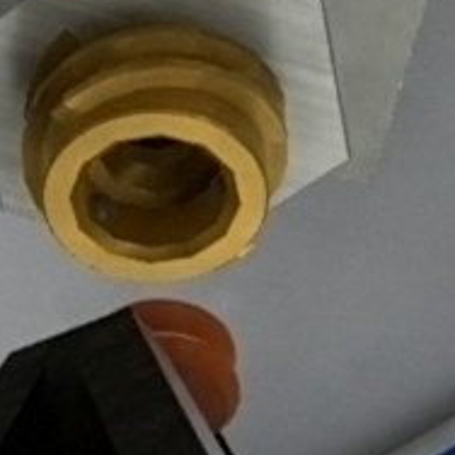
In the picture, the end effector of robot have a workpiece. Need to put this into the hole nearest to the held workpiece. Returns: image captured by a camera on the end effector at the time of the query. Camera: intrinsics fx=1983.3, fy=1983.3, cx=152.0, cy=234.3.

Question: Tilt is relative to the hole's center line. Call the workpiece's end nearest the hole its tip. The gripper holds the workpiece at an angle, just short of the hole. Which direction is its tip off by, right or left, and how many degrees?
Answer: Left, 3 degrees

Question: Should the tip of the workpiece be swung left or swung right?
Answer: It should be swung right.

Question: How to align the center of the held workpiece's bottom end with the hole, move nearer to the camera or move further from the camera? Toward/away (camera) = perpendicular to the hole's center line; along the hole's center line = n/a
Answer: further

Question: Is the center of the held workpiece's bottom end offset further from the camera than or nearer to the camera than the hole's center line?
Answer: nearer

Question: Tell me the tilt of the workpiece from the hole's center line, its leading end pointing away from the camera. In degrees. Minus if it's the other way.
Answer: 1

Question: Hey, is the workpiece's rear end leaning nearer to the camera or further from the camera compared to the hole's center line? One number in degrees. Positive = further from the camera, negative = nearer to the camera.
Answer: -1

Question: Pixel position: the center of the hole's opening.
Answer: x=155, y=200

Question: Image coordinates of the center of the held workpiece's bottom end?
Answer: x=156, y=345

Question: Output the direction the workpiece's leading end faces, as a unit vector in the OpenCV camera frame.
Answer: [-0.05, -0.65, 0.76]

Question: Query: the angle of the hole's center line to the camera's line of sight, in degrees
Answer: 41

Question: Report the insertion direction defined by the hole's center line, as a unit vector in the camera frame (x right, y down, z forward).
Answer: [0.00, -0.67, 0.74]

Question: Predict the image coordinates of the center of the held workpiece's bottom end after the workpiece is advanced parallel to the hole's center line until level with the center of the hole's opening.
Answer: x=155, y=156

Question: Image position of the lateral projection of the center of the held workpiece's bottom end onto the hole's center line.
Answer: x=156, y=390
